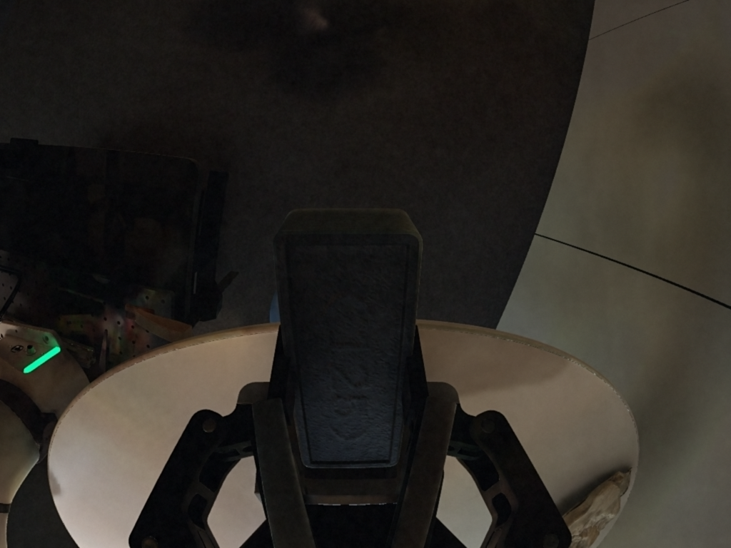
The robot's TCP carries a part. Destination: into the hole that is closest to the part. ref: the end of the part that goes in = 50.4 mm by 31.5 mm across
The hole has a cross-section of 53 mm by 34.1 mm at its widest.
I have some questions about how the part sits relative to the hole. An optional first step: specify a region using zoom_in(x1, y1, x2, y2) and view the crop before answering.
zoom_in(70, 110, 500, 540)
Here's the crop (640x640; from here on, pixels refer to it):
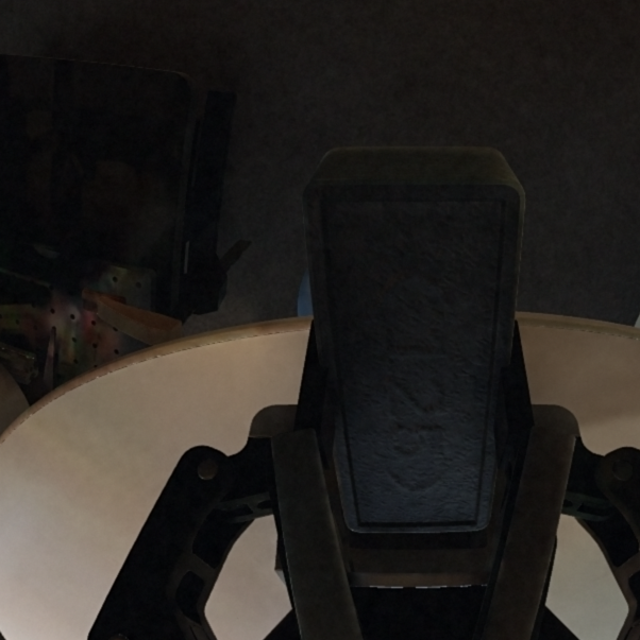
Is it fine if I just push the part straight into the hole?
No. Tilt the part's tail end 7.7° to the right and 14.8° toward the viewer, pivoting on its leading end. Then push it straight in.
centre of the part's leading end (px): (417, 501)
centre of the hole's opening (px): (416, 508)
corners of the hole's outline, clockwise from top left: (348, 468), (480, 469), (488, 547), (345, 547)
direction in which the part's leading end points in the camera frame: [-0.02, 0.91, 0.42]
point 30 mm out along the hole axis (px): (422, 478)
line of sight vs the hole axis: 21.0°
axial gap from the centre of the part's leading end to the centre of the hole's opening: 8 mm
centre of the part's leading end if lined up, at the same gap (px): (417, 501)
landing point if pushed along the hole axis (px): (415, 508)
